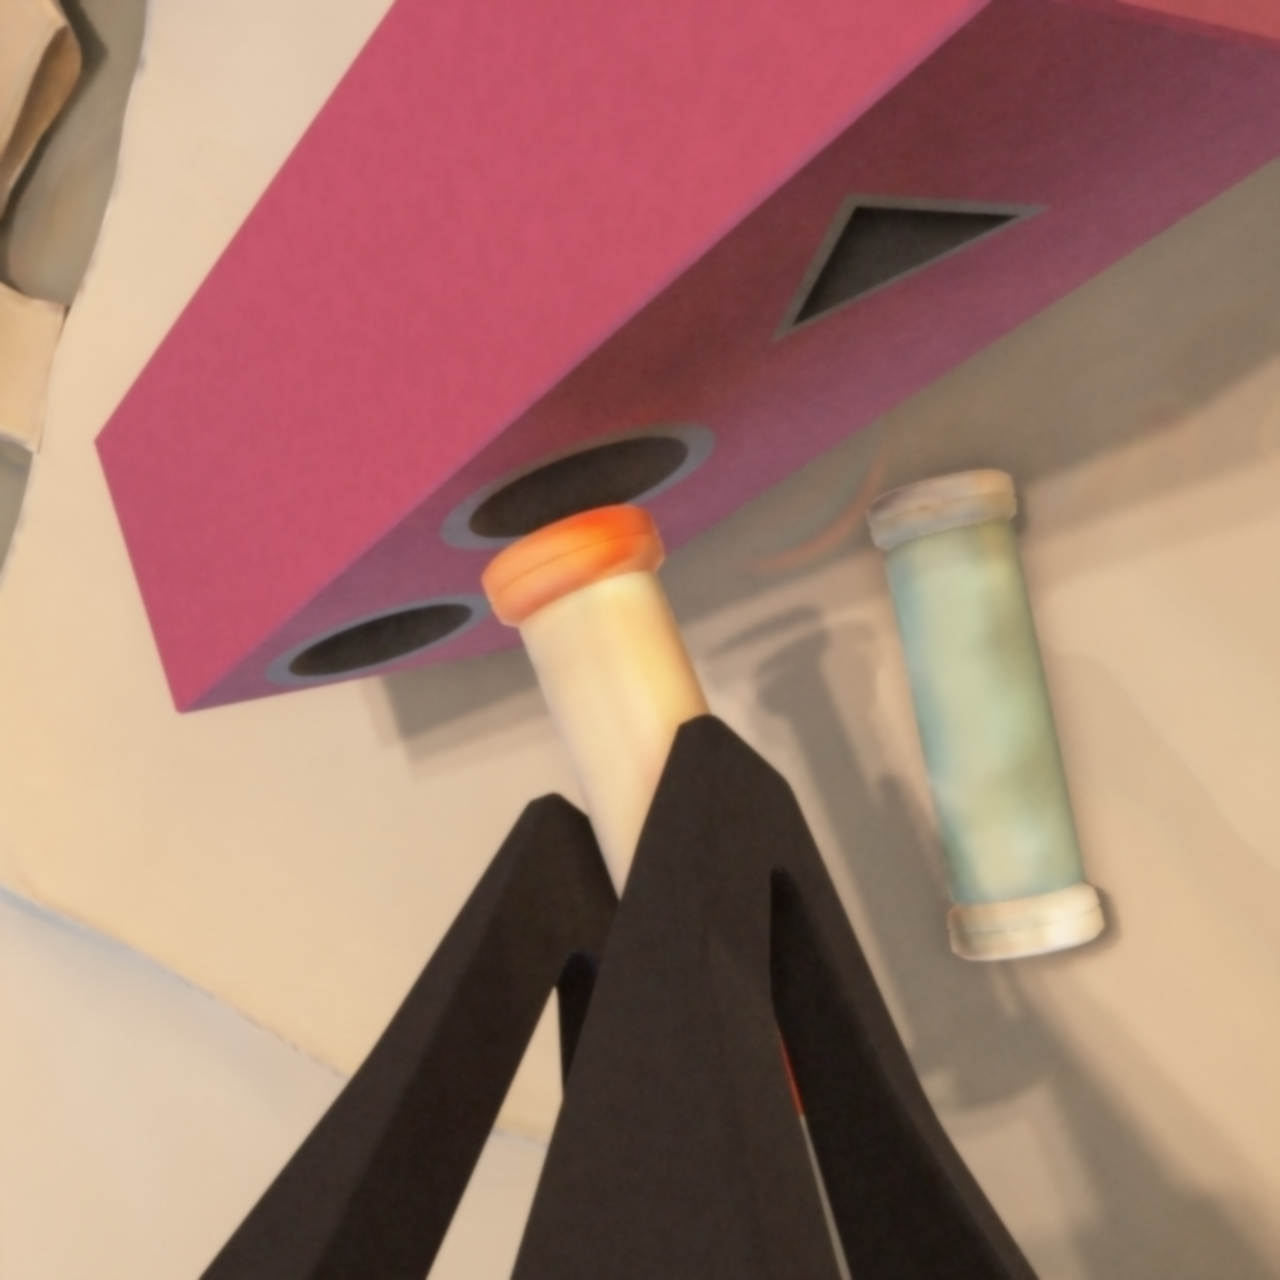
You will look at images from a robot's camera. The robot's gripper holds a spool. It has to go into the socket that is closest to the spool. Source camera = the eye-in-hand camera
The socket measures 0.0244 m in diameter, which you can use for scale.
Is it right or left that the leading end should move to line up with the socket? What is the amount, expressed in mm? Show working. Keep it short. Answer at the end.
Leading end at (563, 539), socket at (578, 489)
Gap along the axis ≈ 5.7 mm
Pushed straight in, it lands at (544, 487)
Its miss has a component of 31.6 px left
Scale that way ≈ 9.86 px/mm
Offset = 31.6 / 9.86 = 3.2 mm
Answer: 3.2 mm right

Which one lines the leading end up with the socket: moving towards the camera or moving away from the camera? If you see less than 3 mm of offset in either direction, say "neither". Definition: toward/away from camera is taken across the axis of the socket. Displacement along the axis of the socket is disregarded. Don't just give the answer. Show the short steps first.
Leading end at (563, 539), socket at (578, 489)
Gap along the axis ≈ 5.7 mm
Pushed straight in, it lands at (544, 487)
Its miss has a component of 13.5 px towards the camera
Scale that way ≈ 2.75 px/mm
Offset = 13.5 / 2.75 = 4.9 mm
Answer: Away

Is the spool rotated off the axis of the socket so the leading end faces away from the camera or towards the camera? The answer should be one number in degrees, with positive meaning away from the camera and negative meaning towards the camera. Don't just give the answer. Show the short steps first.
Leading end at (563, 539)
20 mm back along its center line: (634, 727)
If it were straight, that would be at (631, 728)
The difference has a component of 0.5 px away from the camera
At about 1.17 px/mm, that's 0.5 / 1.17 = 0.4 mm
Its back end leans asin(0.4 / 20) = 1° that way, so its leading end points towards the camera
Answer: -1

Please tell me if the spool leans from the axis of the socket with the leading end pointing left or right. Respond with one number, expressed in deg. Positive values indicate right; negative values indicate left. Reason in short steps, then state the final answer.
Leading end at (563, 539)
20 mm back along its center line: (634, 727)
If it were straight, that would be at (631, 728)
The difference has a component of 3.7 px right
At about 10.31 px/mm, that's 3.7 / 10.31 = 0.4 mm
Its back end leans asin(0.4 / 20) = 1° that way, so its leading end points left
Answer: -1

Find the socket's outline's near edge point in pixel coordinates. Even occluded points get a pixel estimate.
(568, 456)

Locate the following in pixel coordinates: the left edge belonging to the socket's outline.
(467, 530)

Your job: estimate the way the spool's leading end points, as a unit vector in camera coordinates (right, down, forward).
[-0.35, -0.92, 0.15]

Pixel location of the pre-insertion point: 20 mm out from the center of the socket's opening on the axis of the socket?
(644, 670)

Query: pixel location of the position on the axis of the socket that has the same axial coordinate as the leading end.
(597, 540)
